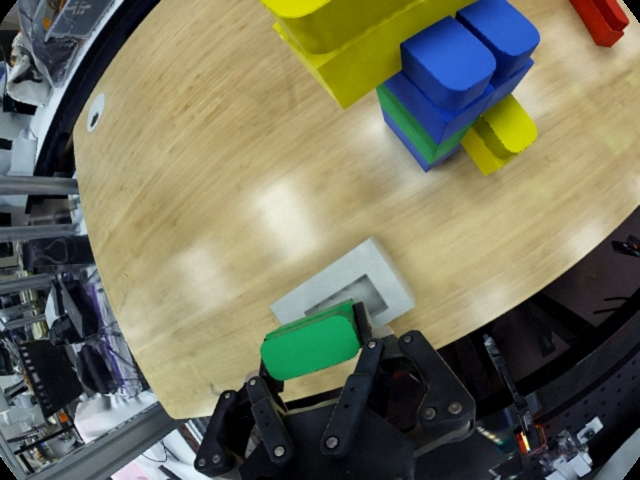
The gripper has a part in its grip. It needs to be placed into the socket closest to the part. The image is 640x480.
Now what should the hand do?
Swing the part's back end 8° left and 12° down in the image, pivoting on its leading end. Turn it 10° counterclockwise, as seen from its back end. Move the part 12.7 mm right and 11.8 mm up in the image. Then push it straight in.
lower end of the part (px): [323, 330]
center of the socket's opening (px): [344, 310]
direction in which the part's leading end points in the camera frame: [0.17, 0.12, 0.98]
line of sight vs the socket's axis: 24°
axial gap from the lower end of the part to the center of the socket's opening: 17.7 mm
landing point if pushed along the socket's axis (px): [329, 322]
